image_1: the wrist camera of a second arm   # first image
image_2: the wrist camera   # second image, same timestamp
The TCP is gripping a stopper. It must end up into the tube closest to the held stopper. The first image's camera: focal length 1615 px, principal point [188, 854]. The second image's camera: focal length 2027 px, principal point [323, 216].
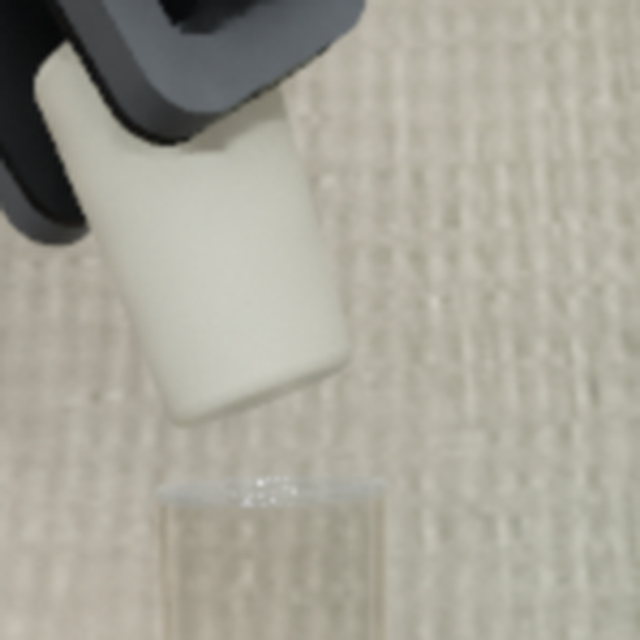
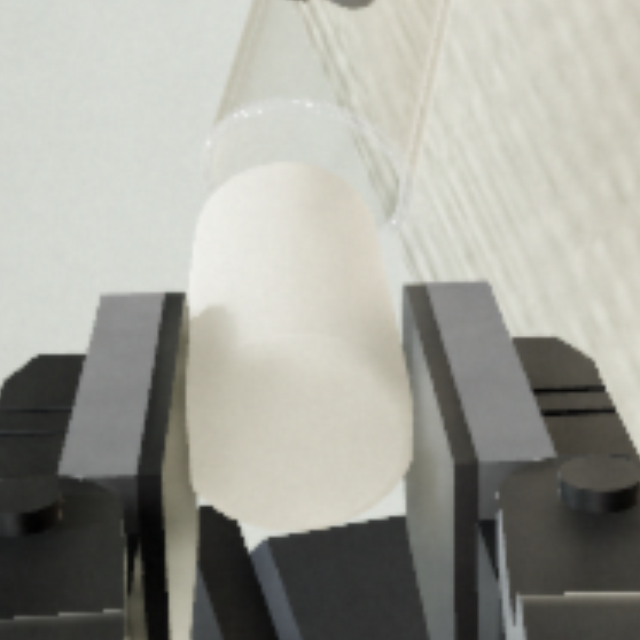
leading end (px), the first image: [264, 398]
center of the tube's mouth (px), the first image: [270, 483]
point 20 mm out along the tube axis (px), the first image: [264, 235]
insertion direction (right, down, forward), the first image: [0.04, 0.96, 0.28]
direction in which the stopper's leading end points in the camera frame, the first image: [0.34, 0.92, 0.18]
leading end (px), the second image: [285, 234]
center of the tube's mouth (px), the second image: [305, 185]
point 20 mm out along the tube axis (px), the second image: [262, 347]
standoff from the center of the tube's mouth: 7 mm
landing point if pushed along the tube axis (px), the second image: [300, 180]
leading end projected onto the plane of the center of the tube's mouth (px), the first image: [266, 484]

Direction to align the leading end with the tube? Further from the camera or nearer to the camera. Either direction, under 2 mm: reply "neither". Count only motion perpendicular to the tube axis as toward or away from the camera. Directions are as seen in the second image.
neither

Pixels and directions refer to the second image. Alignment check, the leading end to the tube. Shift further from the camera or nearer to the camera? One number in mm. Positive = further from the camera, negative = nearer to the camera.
0

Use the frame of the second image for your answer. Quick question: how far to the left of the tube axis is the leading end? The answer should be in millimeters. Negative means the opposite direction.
1

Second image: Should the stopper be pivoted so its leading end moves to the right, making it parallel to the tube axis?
yes

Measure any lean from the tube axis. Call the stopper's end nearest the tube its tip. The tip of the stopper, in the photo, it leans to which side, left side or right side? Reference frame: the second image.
left

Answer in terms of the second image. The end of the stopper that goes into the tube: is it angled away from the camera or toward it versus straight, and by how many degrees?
Away from the camera, 16°
